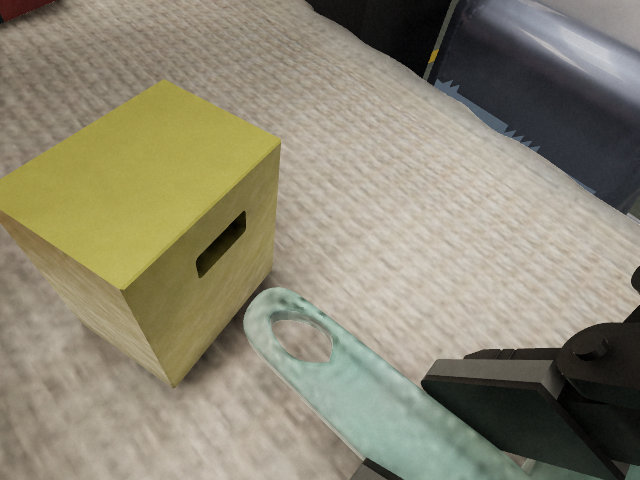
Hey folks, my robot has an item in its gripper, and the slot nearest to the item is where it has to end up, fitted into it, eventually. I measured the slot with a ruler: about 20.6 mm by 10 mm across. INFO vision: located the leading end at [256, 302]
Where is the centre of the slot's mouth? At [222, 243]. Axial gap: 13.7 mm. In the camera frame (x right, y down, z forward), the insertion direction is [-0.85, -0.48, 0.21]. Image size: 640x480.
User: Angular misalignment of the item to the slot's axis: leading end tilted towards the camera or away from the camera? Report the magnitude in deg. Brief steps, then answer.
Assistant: If it were straight, the item would be seen about 75° from end-on
It's seen about 69° from end-on
Its tail end leans 75 - 69 = 6° towards the camera, so its leading end points away from the camera
Answer: away, 6°
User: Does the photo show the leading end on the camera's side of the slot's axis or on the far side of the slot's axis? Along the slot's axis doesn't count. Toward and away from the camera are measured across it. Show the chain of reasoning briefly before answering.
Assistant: Leading end at [256, 302], slot at [222, 243]
Gap along the axis ≈ 13.7 mm
Pushed straight in, it lands at [217, 278]
Its miss has a component of 14.4 px away from the camera
Scale that way ≈ 1.37 px/mm
Offset = 14.4 / 1.37 = 10.5 mm
Answer: far side
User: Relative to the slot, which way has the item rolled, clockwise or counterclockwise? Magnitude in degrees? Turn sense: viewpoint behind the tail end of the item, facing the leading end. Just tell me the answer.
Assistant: counterclockwise, 7°
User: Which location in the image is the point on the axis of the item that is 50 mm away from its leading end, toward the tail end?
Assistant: [400, 429]
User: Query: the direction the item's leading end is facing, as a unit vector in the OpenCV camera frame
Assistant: [-0.75, -0.56, 0.34]
